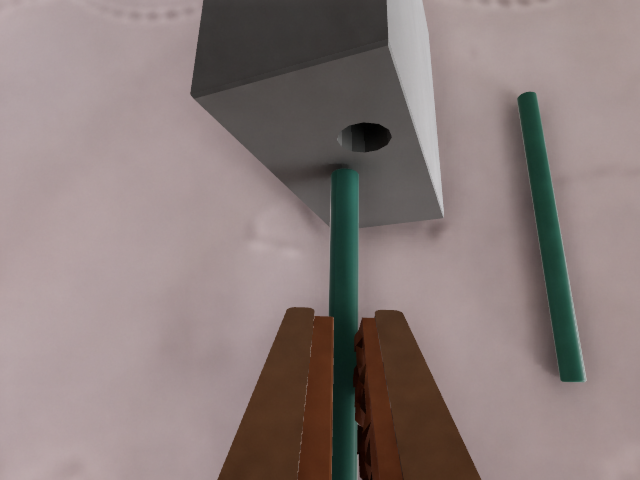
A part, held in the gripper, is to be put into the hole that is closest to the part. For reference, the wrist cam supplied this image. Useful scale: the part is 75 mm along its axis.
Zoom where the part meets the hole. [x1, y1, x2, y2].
[220, 0, 530, 310]
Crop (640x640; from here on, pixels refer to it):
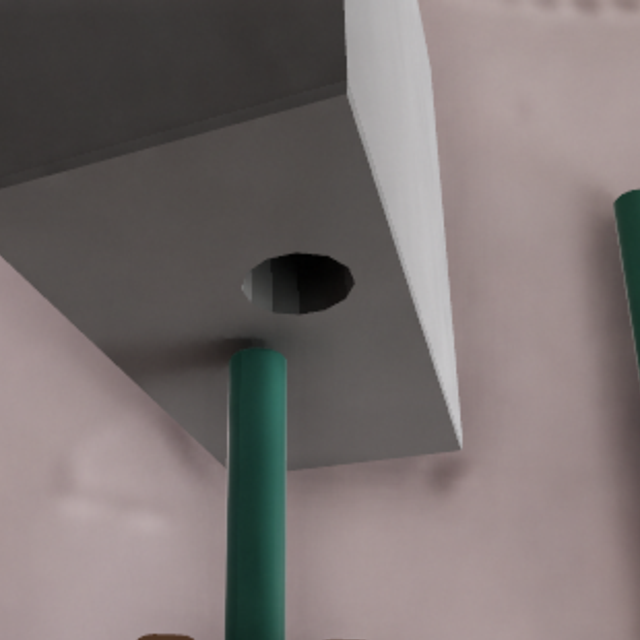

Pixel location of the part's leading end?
(257, 356)

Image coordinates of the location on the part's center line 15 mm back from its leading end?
(255, 526)

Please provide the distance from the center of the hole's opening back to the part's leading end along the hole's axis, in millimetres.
1.1

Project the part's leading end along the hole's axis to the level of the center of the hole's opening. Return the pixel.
(257, 346)

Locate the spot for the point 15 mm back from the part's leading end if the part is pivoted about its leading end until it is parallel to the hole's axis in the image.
(258, 521)

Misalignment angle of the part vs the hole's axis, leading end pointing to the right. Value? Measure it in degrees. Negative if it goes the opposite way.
+1

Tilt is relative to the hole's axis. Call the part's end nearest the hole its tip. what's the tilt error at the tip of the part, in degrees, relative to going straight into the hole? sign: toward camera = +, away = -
+6°

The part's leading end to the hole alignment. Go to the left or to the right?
right

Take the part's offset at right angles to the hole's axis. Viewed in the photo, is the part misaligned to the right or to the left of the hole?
Left

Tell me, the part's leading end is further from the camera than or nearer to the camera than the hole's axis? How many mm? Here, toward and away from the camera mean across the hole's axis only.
9.4 mm further

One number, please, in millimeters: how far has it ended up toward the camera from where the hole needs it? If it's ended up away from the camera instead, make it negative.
-9.4 mm

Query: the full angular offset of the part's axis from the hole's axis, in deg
6
